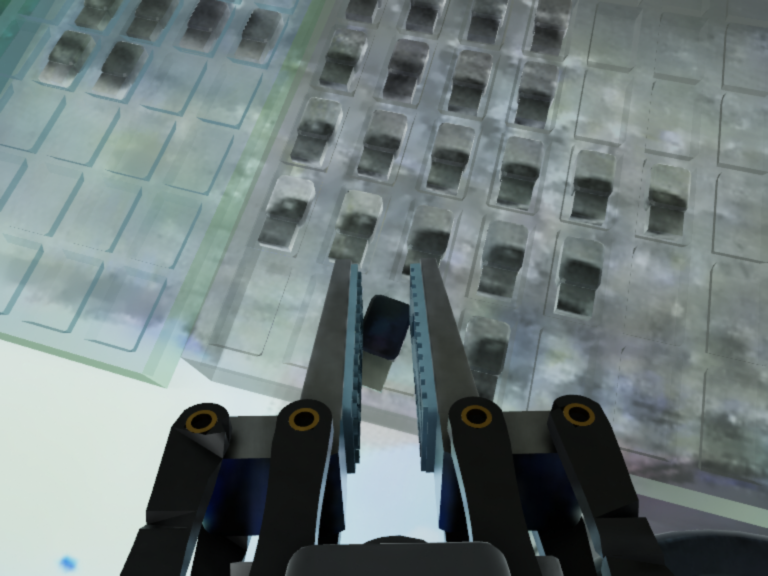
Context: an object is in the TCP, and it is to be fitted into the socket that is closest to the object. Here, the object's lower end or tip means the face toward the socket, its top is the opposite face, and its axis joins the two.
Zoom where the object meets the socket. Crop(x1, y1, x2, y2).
crop(280, 230, 520, 470)
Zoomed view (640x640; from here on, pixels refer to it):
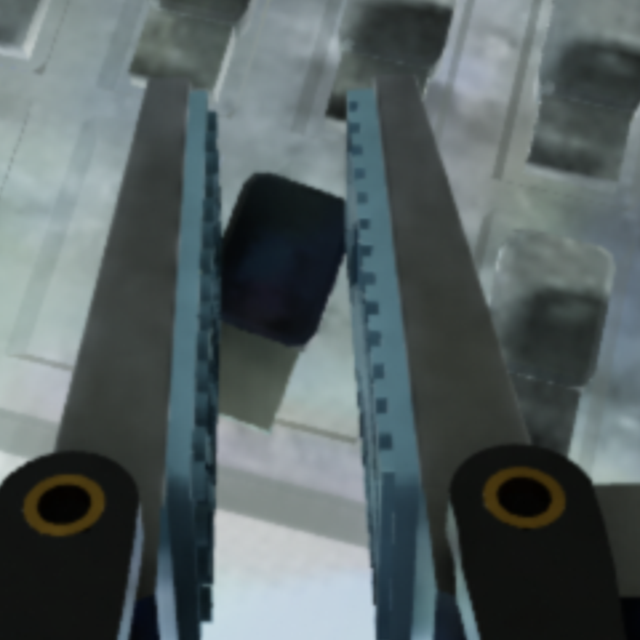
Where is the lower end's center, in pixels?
[265, 306]
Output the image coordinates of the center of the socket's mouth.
[322, 296]
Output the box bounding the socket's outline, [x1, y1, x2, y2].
[211, 158, 427, 446]
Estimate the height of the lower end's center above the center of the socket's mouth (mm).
8.1 mm
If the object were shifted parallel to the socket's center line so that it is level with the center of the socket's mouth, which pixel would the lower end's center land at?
[267, 325]
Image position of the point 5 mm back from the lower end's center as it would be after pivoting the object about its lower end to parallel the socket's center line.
[263, 294]
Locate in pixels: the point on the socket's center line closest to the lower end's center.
[321, 276]
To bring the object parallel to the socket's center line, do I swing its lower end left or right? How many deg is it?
right, 1°
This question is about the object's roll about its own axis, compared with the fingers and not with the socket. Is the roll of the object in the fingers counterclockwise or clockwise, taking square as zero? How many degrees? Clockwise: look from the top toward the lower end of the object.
clockwise, 21°
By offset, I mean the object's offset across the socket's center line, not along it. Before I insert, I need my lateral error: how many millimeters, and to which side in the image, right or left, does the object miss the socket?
7.2 mm, left
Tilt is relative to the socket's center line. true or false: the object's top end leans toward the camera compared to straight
true
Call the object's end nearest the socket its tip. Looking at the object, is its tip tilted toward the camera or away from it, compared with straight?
away
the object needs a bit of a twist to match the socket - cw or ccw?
ccw
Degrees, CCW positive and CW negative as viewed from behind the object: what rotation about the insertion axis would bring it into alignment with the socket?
5°
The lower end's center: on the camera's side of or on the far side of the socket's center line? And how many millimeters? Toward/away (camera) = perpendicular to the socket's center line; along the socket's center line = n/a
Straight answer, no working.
camera's side, 3.2 mm
